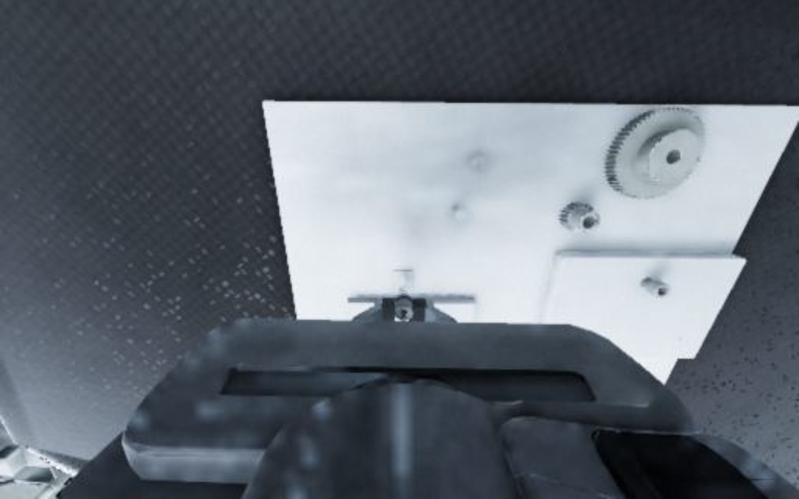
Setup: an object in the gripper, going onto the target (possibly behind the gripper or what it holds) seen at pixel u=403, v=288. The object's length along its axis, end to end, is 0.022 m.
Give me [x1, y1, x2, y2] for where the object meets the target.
[320, 240, 480, 400]
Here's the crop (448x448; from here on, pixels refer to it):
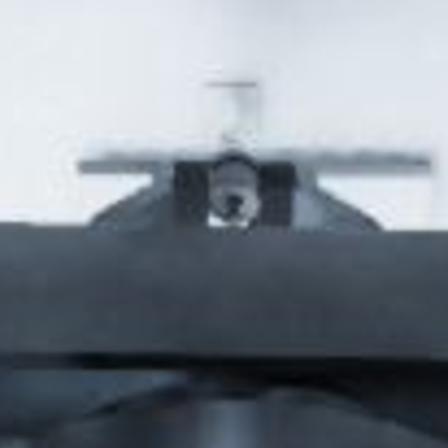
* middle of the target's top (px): (232, 134)
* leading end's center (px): (234, 170)
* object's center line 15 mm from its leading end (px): (234, 205)
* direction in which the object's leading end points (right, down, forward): [0.02, -0.43, 0.90]
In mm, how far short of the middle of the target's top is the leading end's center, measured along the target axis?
Hard to tell from this far: roughly 6 to 29 mm. A closer look would settle it.
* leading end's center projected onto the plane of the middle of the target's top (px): (233, 135)
